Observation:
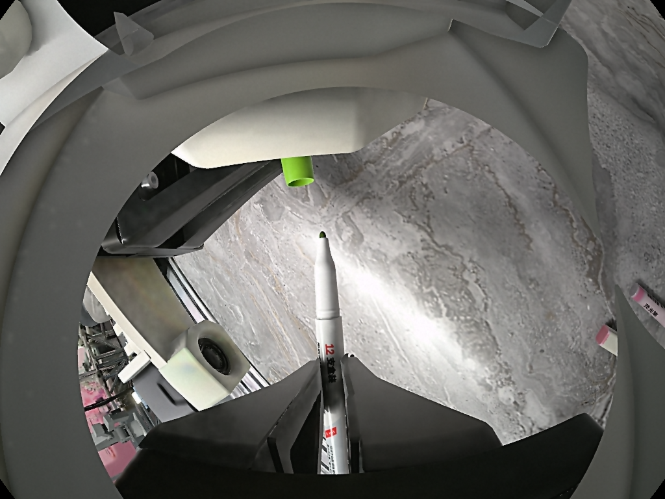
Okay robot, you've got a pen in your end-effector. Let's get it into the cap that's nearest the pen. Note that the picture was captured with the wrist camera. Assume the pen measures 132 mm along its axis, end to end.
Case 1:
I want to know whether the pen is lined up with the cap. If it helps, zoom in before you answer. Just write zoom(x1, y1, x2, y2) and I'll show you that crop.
zoom(190, 150, 380, 340)
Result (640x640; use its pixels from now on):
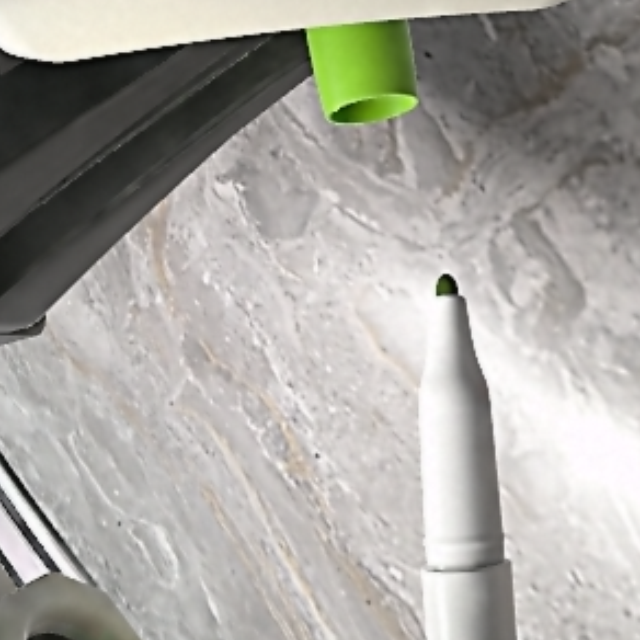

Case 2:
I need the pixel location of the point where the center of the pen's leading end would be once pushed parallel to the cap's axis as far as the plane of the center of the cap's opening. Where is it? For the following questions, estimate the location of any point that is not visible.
(411, 101)

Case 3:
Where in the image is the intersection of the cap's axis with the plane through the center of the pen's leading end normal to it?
(405, 281)

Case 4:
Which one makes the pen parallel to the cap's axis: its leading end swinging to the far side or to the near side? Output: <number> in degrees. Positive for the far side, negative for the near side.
-4

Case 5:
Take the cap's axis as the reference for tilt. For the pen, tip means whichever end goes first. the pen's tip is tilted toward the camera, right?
no

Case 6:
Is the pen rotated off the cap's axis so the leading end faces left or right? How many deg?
Right, 7°

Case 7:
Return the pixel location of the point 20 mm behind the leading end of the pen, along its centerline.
(458, 453)

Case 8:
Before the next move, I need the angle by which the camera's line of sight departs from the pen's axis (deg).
81°

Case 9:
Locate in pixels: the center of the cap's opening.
(372, 110)
